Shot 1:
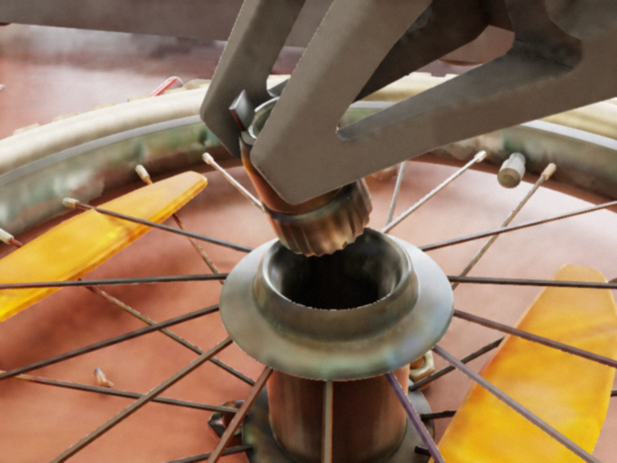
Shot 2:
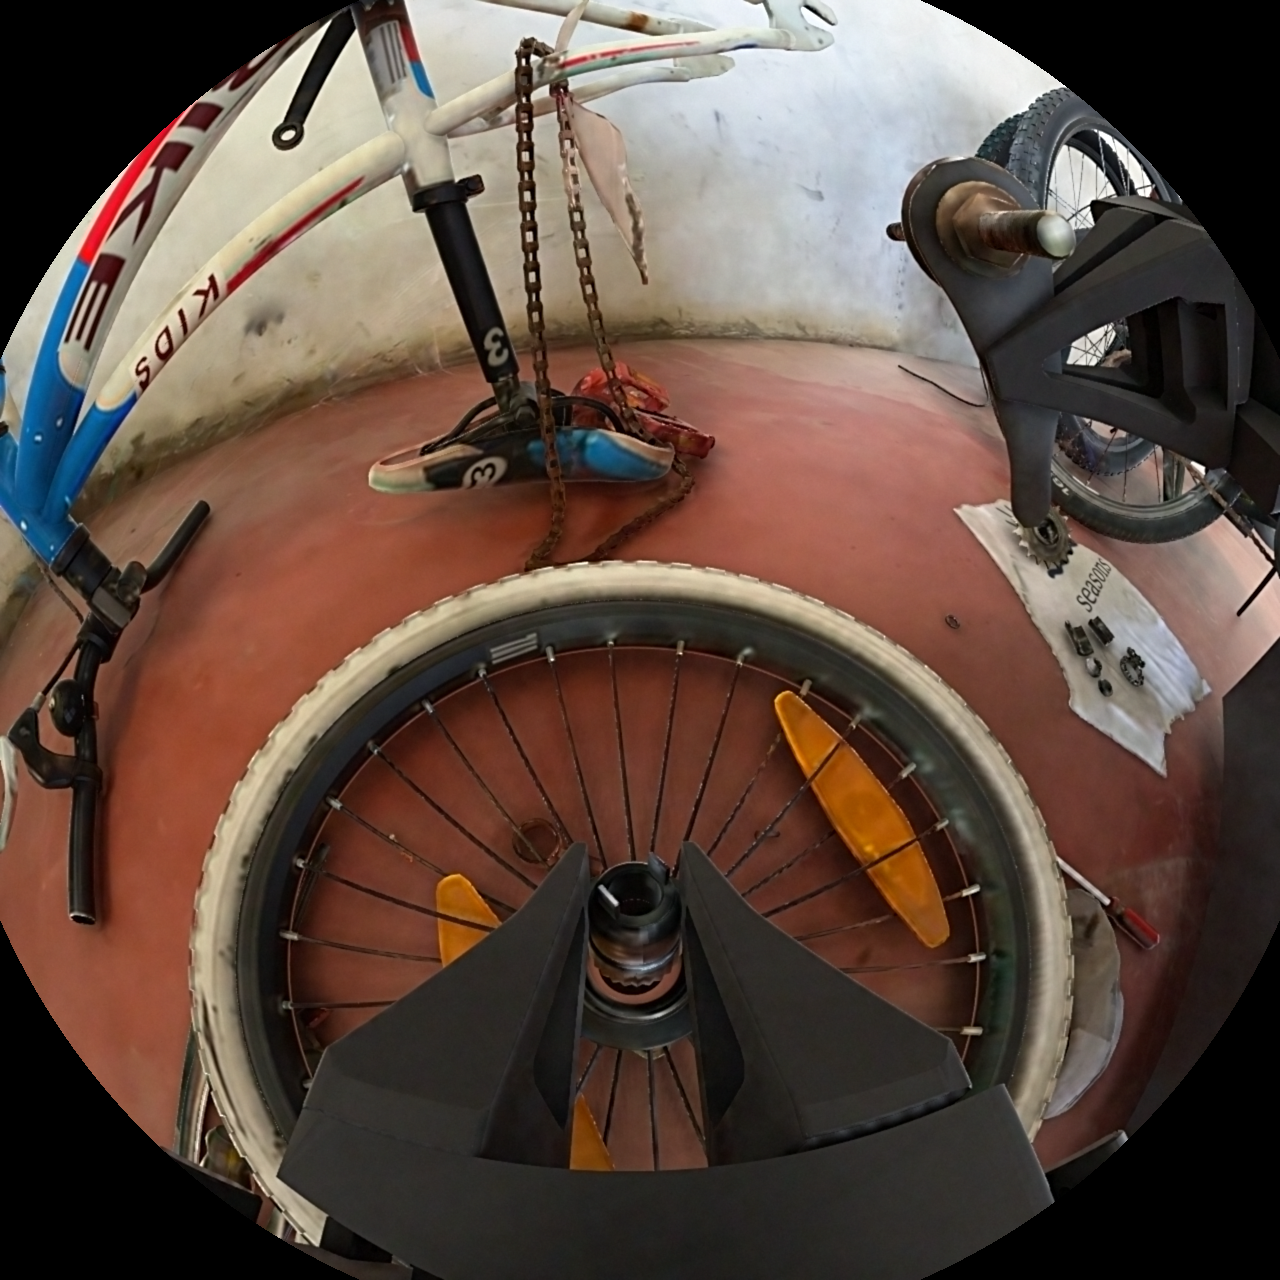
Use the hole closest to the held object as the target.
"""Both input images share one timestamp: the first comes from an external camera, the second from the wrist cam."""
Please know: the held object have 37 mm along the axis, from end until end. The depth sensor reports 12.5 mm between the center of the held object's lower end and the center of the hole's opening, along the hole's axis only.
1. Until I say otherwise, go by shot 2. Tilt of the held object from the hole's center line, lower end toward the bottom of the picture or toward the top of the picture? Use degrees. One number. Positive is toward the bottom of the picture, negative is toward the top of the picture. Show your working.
Lower end at [635, 950]
30 mm back along its center line: [634, 894]
If it were straight, that would be at [637, 943]
The difference has a component of 49.7 px toward the top of the picture
At about 4.52 px/mm, that's 49.7 / 4.52 = 11.0 mm
Its upper end leans asin(11.0 / 30) = 22° that way, so its lower end points toward the bottom of the picture
Final answer: 22

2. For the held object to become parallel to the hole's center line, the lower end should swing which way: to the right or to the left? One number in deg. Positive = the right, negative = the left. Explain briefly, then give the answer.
Lower end at [635, 950]
30 mm back along its center line: [634, 894]
If it were straight, that would be at [637, 943]
The difference has a component of 3.0 px to the left
At about 4.82 px/mm, that's 3.0 / 4.82 = 0.6 mm
Its upper end leans asin(0.6 / 30) = 1° that way, so its lower end points to the right
Final answer: -1

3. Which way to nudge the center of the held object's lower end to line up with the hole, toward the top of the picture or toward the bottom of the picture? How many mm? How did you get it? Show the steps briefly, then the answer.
Lower end at [635, 950], hole at [633, 958]
Gap along the axis ≈ 12.5 mm
Pushed straight in, it lands at [634, 952]
Its miss has a component of 6.2 px toward the top of the picture
Scale that way ≈ 3.28 px/mm
Offset = 6.2 / 3.28 = 1.9 mm
Final answer: 1.9 mm down
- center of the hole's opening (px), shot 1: [334, 262]
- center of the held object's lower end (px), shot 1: [326, 221]
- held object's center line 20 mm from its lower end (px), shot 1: [296, 159]
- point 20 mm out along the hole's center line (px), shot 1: [333, 192]
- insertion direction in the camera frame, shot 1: [0.04, 0.83, 0.55]
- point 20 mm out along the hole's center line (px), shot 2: [634, 956]
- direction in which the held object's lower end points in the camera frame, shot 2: [0.00, 0.88, 0.48]
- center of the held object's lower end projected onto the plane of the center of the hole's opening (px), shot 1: [328, 264]
